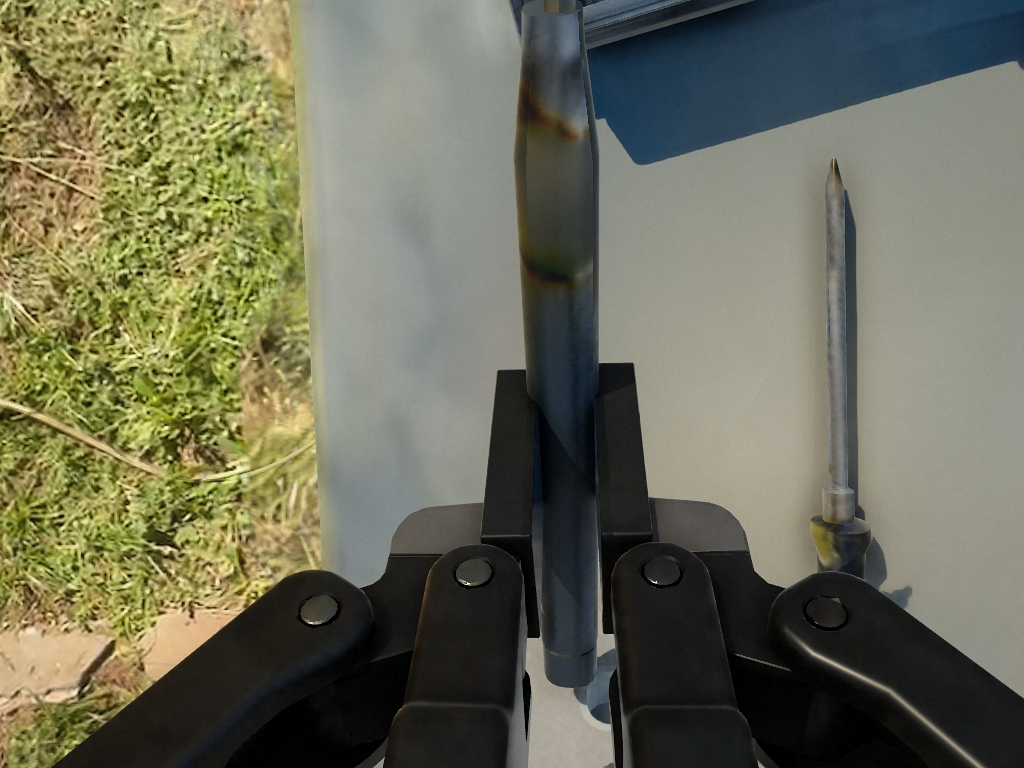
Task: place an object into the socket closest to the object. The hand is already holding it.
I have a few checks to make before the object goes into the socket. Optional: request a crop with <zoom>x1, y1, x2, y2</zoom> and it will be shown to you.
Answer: <zoom>450, 530, 680, 760</zoom>
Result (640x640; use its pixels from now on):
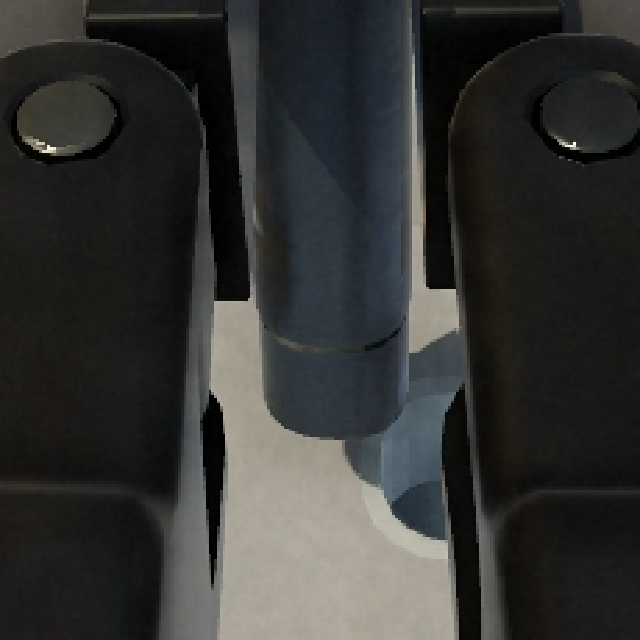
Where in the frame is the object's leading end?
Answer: (335, 384)
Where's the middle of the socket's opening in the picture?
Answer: (463, 466)
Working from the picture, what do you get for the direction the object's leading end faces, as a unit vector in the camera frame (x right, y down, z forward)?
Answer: [0.05, 0.79, 0.61]
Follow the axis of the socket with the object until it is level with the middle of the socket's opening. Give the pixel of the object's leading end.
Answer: (338, 465)
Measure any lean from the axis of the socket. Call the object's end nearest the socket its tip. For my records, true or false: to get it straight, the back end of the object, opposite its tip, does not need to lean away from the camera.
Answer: True
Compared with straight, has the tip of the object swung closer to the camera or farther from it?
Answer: closer
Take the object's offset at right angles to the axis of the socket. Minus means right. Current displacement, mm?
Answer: 10 mm
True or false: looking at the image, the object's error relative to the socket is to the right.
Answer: False
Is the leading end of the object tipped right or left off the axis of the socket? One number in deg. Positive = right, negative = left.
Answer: 0
